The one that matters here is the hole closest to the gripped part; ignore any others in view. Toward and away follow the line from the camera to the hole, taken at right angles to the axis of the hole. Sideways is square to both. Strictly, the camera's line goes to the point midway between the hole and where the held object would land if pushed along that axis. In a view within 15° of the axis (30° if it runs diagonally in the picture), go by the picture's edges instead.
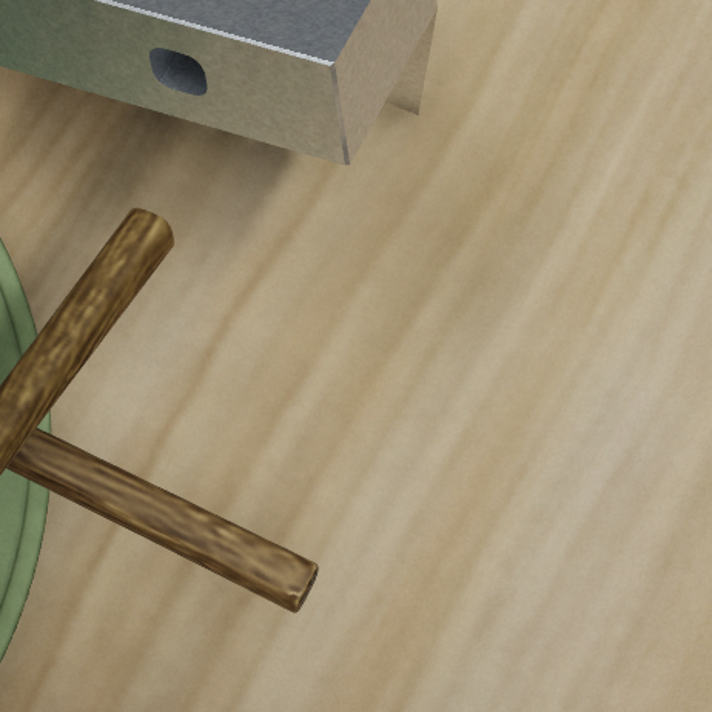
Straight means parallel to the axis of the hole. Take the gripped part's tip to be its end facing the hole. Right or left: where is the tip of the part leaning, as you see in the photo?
right
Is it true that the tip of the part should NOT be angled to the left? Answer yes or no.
no
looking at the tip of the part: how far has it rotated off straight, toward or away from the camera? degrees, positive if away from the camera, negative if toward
-3°
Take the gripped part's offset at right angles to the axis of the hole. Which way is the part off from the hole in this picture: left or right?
right
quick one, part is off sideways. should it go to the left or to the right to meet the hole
to the left
